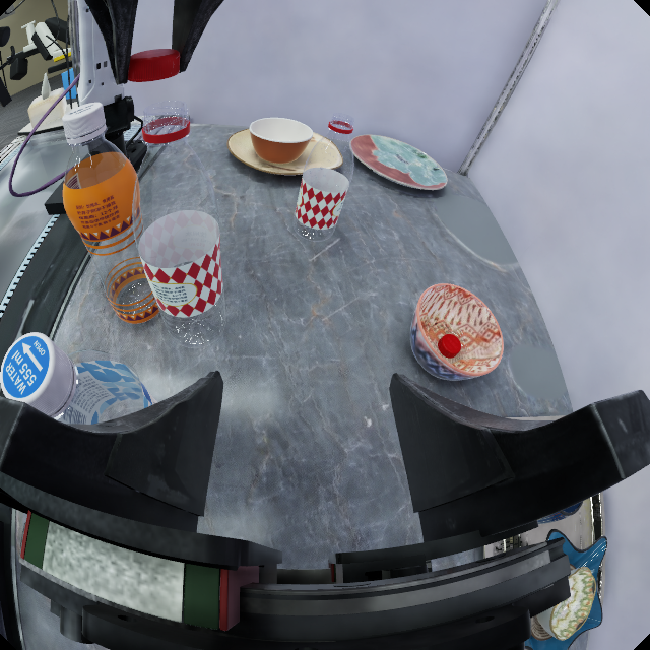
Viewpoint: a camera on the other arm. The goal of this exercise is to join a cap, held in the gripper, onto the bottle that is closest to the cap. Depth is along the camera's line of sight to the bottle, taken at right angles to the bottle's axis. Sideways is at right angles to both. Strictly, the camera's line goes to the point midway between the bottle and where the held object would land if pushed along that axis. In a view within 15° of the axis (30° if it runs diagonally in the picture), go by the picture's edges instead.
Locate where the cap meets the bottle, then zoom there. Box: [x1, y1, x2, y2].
[100, 10, 210, 120]
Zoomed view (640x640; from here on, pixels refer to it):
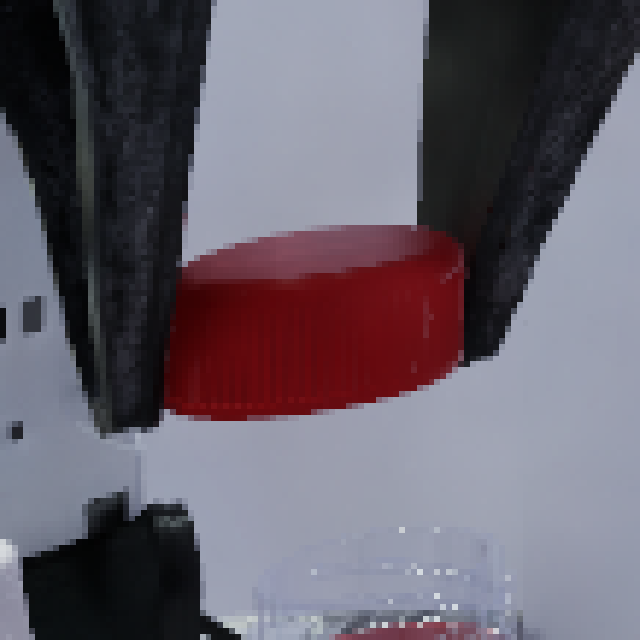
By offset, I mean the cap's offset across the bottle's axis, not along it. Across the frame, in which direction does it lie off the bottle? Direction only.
left
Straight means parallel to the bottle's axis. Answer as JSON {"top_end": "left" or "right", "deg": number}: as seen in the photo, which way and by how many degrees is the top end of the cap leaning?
{"top_end": "right", "deg": 2}
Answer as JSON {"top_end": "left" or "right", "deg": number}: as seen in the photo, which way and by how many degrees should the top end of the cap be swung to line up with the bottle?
{"top_end": "left", "deg": 2}
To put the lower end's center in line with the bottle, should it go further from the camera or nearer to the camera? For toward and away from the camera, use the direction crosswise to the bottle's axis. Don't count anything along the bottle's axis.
Nearer
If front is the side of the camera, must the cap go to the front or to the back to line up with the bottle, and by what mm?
To the front, 5.6 mm.
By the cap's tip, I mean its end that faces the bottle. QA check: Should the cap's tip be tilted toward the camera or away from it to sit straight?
The tip should be tilted 3° toward the camera.
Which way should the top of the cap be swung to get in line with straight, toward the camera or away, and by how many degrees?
Away from the camera, 3°
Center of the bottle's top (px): (378, 563)
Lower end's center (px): (310, 375)
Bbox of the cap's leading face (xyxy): [158, 336, 461, 421]
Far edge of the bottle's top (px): (375, 528)
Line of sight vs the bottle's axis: 72°
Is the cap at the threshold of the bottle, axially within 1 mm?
No
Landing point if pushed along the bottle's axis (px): (317, 556)
